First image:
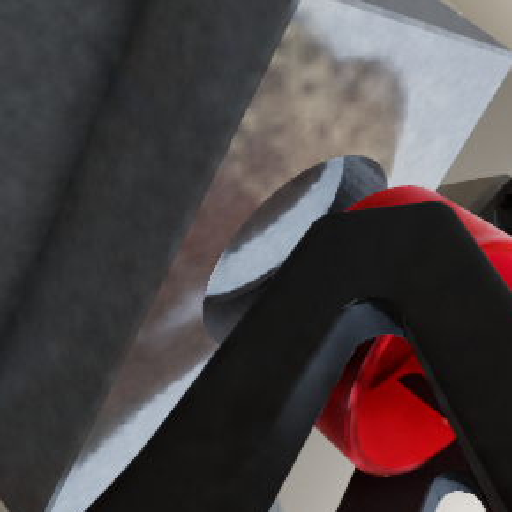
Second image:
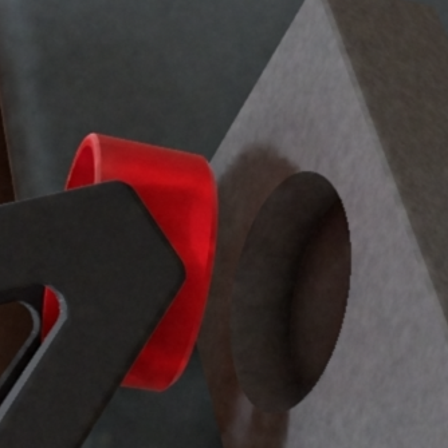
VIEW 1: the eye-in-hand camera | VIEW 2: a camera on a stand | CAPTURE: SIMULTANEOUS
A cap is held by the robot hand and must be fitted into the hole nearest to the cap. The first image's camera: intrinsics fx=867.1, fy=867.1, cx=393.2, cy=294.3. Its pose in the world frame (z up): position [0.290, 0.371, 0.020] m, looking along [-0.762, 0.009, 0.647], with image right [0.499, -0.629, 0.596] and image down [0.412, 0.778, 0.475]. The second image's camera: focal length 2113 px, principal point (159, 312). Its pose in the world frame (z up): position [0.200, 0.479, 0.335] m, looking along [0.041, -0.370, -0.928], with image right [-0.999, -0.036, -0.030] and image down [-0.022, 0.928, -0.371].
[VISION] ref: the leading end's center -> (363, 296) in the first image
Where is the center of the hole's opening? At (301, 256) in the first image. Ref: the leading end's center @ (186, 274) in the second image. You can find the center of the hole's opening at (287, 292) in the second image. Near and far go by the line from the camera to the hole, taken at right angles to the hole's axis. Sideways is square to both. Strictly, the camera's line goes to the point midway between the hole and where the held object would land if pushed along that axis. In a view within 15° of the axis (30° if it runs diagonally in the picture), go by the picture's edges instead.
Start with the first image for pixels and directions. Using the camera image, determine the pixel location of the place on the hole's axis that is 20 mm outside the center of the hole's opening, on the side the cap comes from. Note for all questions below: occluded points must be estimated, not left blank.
(407, 354)
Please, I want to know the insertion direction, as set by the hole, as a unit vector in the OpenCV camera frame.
[-0.69, -0.62, 0.37]
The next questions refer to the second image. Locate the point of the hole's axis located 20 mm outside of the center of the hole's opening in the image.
(146, 267)
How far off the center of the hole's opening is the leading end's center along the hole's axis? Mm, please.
12.4 mm
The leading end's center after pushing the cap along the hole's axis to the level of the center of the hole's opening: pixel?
(271, 289)
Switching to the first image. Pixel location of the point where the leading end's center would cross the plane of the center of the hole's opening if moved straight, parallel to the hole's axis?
(297, 236)
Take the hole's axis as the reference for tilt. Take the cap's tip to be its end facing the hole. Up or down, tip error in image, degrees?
Down 4°
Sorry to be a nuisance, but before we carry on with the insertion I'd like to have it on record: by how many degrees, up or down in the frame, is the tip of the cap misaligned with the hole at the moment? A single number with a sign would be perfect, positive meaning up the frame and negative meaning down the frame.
-4°
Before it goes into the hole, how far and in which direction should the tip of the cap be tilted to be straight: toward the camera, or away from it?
12° toward the camera
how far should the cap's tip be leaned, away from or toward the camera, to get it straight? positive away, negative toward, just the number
-12°
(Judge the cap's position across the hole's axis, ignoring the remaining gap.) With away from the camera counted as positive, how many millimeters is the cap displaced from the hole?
-4.3 mm
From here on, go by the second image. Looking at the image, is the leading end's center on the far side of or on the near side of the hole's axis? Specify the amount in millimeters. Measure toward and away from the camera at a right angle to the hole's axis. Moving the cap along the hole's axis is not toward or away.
4.6 mm to the far side
